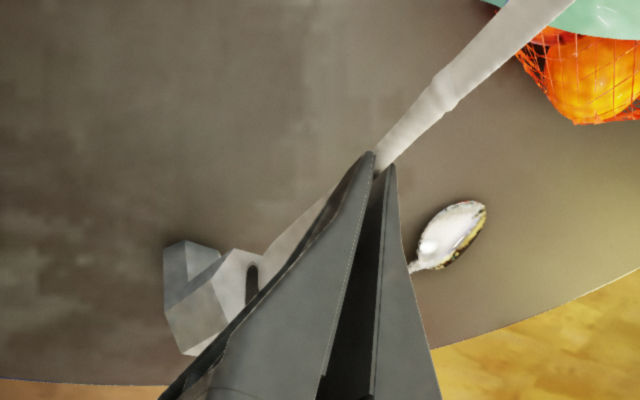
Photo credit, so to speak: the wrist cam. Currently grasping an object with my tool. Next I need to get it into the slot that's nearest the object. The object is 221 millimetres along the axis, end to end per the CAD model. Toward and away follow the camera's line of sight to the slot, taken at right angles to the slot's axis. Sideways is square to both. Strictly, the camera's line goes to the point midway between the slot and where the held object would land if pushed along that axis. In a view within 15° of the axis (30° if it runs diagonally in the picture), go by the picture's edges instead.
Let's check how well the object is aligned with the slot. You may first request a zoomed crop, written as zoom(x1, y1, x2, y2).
zoom(210, 230, 320, 340)
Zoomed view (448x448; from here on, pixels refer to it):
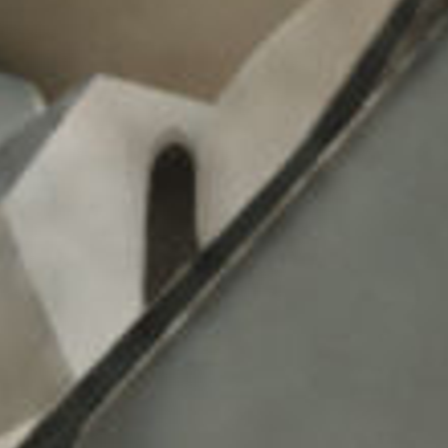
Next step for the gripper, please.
Swing the object's tail end 8° toward the bottom of the picture, pivoting on its leading end. Move the object 1 mm toward the bottom of the picture and 4 mm to the near side. Then slide it straight in.
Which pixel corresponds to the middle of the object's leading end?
[205, 210]
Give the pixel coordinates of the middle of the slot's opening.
[173, 244]
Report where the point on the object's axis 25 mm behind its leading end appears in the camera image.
[319, 91]
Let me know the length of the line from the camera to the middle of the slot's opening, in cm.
22.3 cm
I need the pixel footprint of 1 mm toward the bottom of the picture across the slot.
10.2
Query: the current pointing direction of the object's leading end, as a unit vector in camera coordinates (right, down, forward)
[-0.49, 0.54, 0.69]
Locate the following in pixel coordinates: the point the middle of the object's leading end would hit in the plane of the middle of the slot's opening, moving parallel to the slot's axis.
[197, 216]
